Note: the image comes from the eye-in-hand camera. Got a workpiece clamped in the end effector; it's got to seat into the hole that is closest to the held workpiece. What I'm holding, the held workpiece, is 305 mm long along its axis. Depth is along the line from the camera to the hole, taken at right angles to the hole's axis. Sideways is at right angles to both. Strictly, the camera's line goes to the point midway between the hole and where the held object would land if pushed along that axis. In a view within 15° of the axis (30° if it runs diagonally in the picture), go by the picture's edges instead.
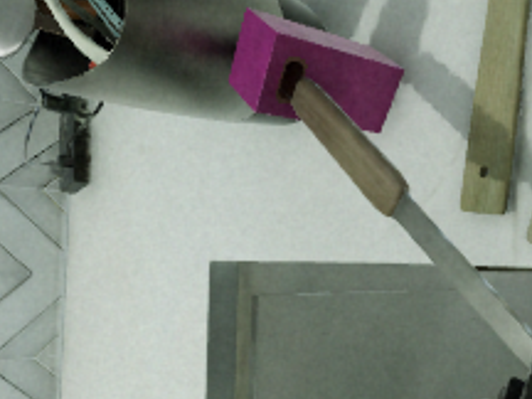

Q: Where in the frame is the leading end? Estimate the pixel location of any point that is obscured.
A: (299, 90)
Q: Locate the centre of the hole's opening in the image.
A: (291, 81)
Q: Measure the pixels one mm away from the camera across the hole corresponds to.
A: 1.8
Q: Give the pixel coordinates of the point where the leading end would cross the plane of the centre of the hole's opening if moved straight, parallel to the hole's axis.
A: (296, 87)
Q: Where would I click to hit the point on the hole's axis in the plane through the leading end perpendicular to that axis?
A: (294, 83)
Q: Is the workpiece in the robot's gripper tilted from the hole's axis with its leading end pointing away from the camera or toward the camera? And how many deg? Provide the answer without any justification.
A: Toward, 4°
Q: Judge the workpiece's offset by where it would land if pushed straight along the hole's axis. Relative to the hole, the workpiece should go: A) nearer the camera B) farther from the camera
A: A
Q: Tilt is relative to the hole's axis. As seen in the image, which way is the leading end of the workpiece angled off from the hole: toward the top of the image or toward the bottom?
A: top
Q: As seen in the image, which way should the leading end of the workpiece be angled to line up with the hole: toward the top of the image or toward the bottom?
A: bottom
